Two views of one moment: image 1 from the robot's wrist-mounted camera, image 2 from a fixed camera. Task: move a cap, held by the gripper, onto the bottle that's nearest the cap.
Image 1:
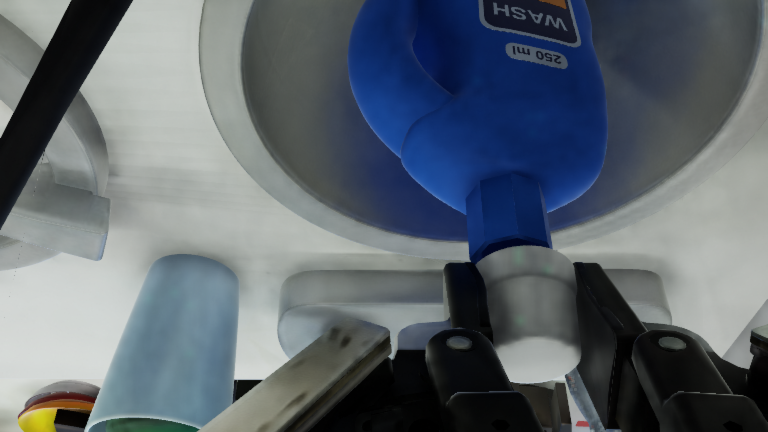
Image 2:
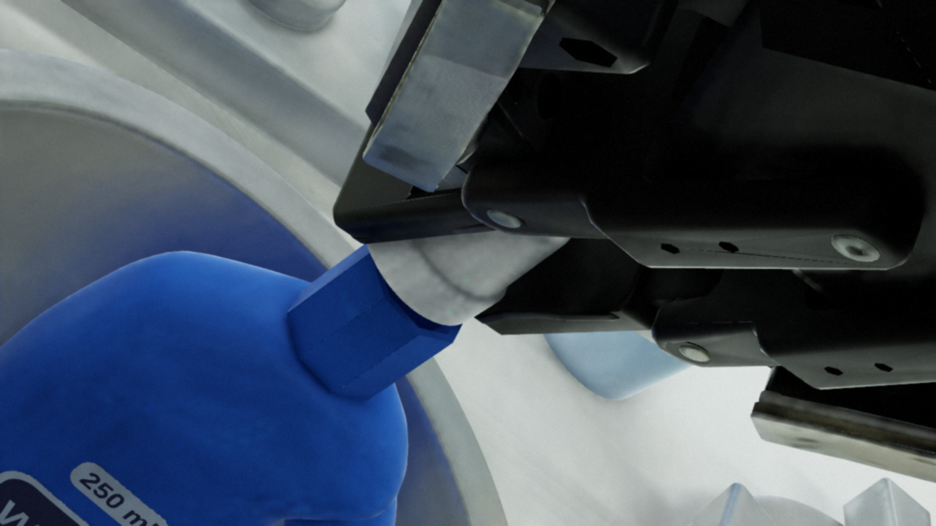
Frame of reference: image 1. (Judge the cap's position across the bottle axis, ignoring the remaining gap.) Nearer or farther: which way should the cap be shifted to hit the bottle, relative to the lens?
Nearer
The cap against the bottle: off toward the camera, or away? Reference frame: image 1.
away
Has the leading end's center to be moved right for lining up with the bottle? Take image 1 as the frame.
No
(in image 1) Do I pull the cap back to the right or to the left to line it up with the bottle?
left
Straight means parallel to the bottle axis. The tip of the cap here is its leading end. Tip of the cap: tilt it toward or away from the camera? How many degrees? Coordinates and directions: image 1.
Toward, 2°
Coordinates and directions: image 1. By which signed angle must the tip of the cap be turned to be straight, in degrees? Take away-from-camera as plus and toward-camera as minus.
-2°
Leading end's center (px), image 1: (521, 277)
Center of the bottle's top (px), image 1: (511, 259)
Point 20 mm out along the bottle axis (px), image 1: (520, 333)
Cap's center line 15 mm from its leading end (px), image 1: (528, 331)
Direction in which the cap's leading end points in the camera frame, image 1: [0.02, -0.76, 0.65]
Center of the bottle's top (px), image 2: (419, 285)
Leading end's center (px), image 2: (420, 252)
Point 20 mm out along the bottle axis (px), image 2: (514, 218)
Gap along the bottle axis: 2.7 mm
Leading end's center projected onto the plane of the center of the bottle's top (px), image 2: (407, 261)
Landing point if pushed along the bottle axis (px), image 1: (520, 268)
